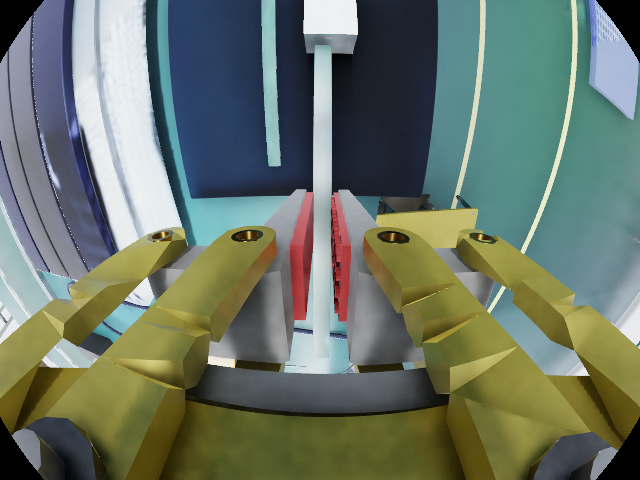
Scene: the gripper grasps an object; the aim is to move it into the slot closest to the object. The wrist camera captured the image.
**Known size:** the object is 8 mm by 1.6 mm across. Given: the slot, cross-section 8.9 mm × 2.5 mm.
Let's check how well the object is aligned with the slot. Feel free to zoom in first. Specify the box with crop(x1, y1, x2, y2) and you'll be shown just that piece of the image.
crop(280, 10, 380, 110)
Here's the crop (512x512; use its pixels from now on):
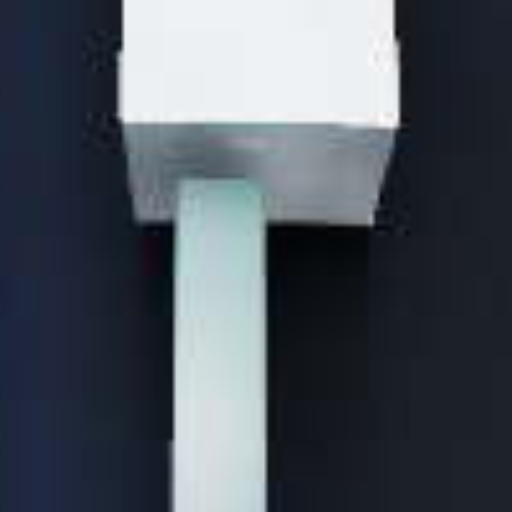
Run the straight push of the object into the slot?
Not yet. Tilt the object's tail end 7° farther from the camera, pivoting on its leading end. Move the object 4.8 mm closer to the camera. Then guide it straight in.
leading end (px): (220, 183)
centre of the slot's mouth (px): (222, 142)
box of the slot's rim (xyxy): [173, 136, 272, 149]
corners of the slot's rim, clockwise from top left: (173, 136), (272, 136), (271, 149), (174, 149)
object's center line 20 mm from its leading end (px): (219, 354)
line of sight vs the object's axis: 54°
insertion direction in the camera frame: [0.00, -0.96, -0.27]
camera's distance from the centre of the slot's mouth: 13.1 cm
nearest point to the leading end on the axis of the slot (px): (222, 161)
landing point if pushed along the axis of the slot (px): (220, 166)
